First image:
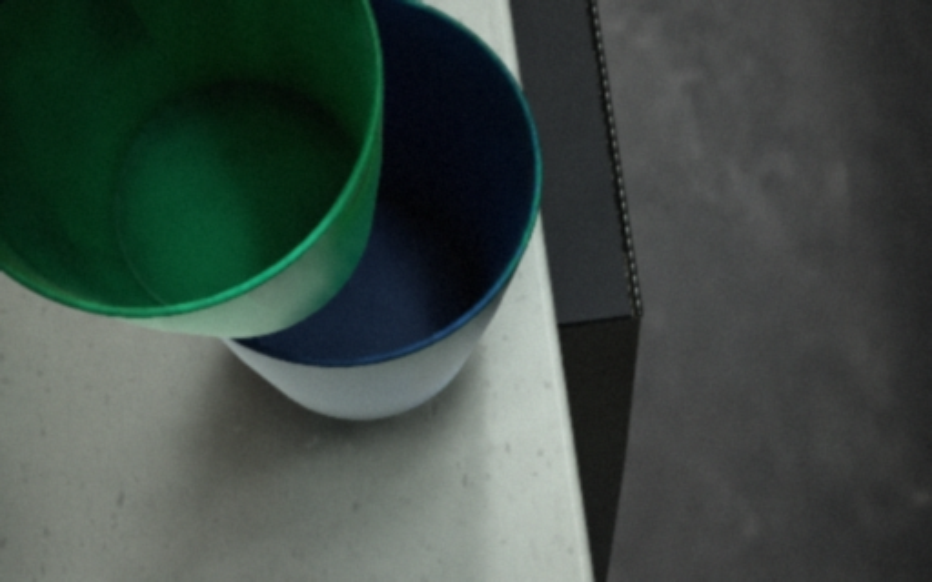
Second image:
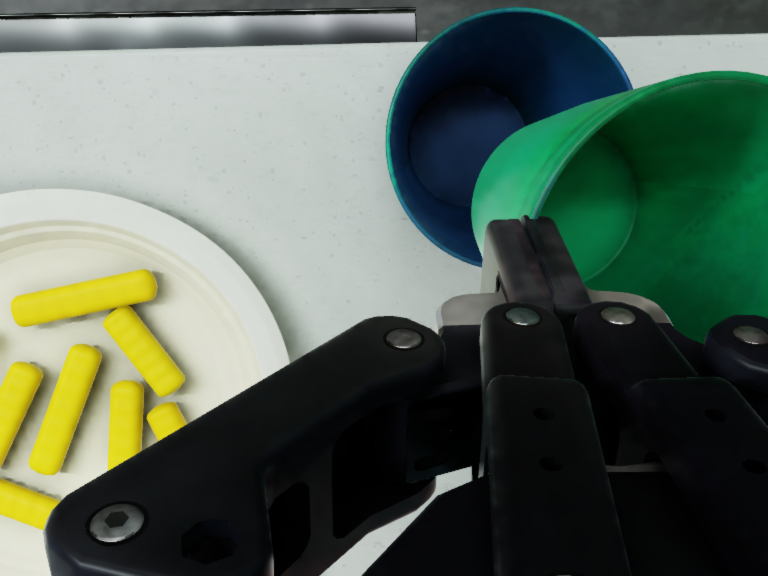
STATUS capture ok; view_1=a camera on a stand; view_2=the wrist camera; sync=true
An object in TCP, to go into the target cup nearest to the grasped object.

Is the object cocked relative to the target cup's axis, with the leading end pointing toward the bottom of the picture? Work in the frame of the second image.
no
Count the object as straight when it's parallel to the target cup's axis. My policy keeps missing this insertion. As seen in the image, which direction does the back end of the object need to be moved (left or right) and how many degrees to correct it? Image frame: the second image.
Left, 5 degrees
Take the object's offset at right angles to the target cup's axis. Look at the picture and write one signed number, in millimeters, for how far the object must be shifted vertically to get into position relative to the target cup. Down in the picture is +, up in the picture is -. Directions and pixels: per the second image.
-19.0 mm
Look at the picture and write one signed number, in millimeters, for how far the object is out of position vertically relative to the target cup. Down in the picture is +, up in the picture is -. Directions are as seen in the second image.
+19.0 mm
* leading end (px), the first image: [240, 206]
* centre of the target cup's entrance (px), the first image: [339, 173]
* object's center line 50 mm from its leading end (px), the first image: [188, 138]
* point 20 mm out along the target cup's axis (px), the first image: [333, 135]
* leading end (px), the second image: [555, 207]
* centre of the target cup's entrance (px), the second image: [515, 142]
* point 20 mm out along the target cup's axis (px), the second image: [532, 140]
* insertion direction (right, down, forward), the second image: [-0.08, -0.15, 0.99]
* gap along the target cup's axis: 12.1 mm
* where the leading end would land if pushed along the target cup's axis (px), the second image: [544, 204]
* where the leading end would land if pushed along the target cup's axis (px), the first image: [246, 228]
